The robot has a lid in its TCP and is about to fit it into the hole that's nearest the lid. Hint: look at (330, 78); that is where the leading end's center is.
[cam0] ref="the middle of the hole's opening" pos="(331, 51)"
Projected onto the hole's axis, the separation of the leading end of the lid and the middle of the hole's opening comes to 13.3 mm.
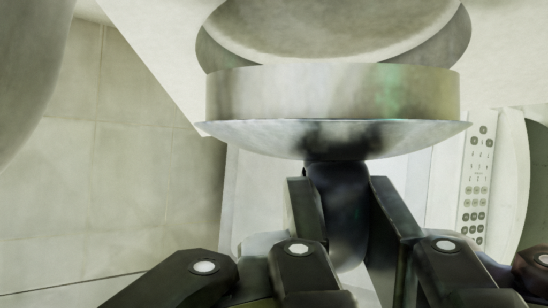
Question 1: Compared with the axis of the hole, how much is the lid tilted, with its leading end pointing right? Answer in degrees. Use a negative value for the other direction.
+3.9

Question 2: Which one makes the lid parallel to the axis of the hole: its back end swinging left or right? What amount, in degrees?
Right, 3.9°

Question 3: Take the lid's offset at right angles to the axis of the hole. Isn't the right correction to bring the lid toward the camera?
No

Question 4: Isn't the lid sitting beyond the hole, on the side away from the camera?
No

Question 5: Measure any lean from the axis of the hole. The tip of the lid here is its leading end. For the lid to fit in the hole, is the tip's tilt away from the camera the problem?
No

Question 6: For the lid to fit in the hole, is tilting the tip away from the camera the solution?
Yes

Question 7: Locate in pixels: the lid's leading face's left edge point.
(208, 79)

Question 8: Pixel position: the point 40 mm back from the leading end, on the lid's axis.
(330, 224)

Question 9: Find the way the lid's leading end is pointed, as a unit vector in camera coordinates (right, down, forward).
[0.00, -1.00, -0.01]

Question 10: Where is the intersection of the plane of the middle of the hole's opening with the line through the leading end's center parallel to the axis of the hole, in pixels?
(328, 35)
